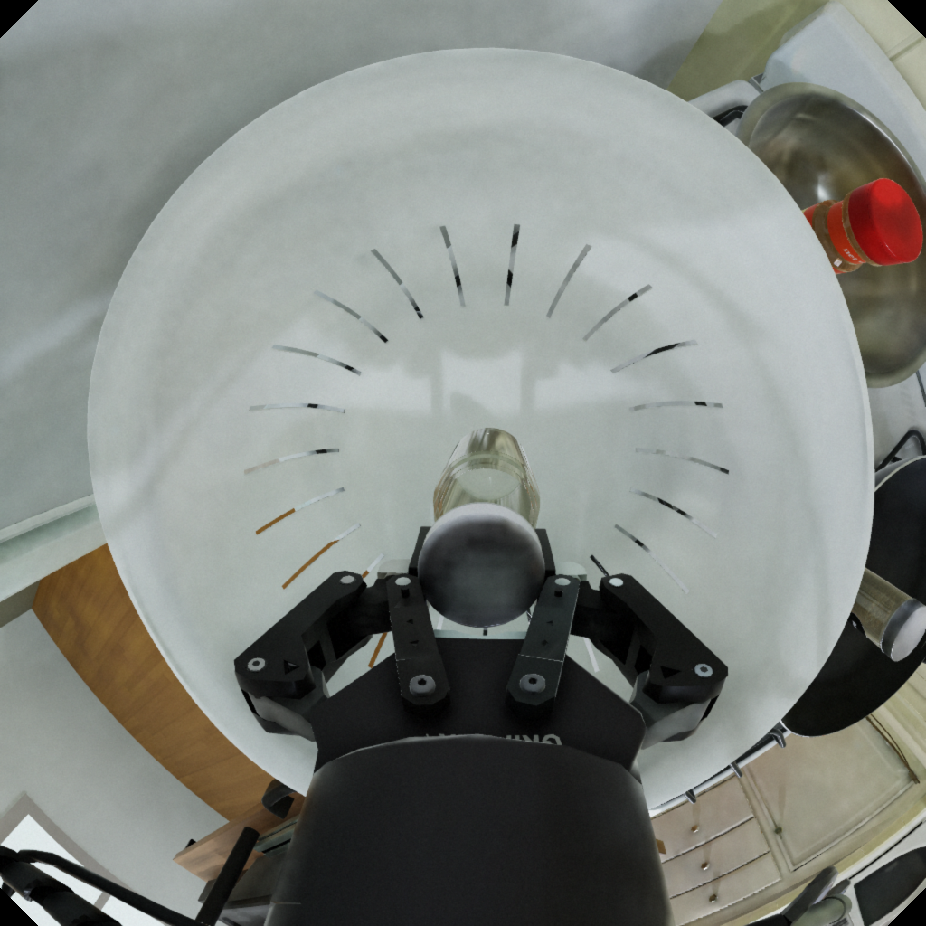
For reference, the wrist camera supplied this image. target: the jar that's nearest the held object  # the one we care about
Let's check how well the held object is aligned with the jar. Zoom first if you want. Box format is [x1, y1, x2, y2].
[380, 420, 640, 680]
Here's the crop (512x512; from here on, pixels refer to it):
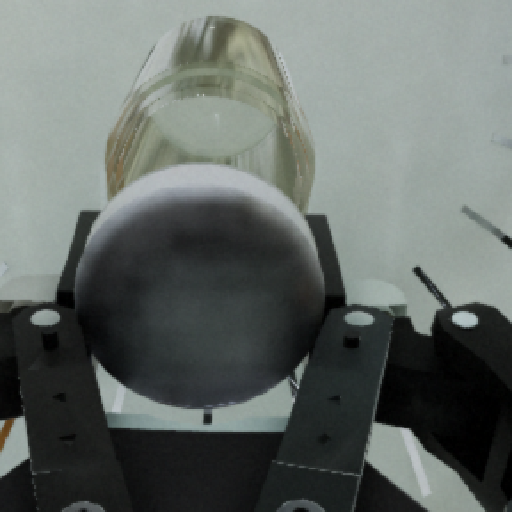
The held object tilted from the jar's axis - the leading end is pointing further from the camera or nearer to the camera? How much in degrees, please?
2 degrees further
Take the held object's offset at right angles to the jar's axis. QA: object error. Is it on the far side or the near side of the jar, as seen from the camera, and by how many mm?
Far side, 16.2 mm
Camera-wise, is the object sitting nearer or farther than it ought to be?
farther
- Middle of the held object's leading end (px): (200, 274)
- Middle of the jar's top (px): (208, 188)
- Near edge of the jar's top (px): (214, 86)
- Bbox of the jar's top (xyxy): [106, 87, 311, 281]
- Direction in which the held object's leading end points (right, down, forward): [0.06, -0.18, 0.98]
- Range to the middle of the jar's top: 15.9 cm
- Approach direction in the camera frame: [0.07, -0.20, 0.98]
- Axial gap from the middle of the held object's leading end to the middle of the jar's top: 3.5 mm
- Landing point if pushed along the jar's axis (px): (201, 267)
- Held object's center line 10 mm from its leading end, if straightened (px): (199, 297)
